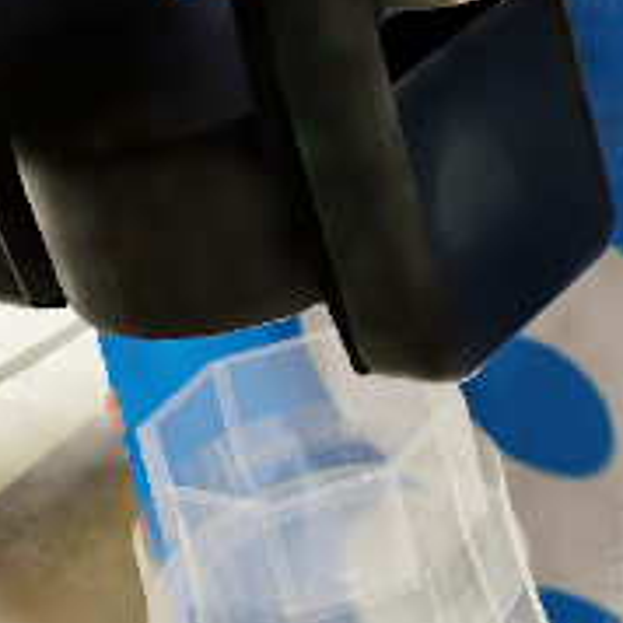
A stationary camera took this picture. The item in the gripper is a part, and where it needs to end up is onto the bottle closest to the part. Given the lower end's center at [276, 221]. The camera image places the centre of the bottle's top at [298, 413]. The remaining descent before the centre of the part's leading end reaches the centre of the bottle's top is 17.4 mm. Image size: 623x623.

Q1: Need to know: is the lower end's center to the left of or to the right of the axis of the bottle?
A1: Right

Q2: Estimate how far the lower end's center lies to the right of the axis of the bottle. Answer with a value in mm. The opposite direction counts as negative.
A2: +1.5

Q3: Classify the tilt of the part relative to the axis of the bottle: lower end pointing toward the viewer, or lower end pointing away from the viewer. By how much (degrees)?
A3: Toward, 2 degrees

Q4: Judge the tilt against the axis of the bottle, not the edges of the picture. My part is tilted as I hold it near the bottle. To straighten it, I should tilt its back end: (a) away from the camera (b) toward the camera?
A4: b

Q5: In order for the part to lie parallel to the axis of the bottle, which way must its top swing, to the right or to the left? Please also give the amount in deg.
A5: Right, 7 degrees

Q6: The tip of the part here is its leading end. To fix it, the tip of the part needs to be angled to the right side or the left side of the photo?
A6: It needs to be angled to the left side.

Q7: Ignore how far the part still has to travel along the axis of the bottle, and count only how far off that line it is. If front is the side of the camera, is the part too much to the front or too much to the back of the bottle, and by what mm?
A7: Too much to the front, 3.6 mm.

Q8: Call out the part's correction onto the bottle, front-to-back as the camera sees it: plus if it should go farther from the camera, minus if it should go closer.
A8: +3.6 mm
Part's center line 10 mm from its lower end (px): [229, 94]
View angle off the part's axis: 66 degrees
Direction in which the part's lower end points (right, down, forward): [0.27, 0.89, 0.36]
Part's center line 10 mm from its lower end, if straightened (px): [247, 91]
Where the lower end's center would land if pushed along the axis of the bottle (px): [324, 433]
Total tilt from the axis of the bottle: 7 degrees
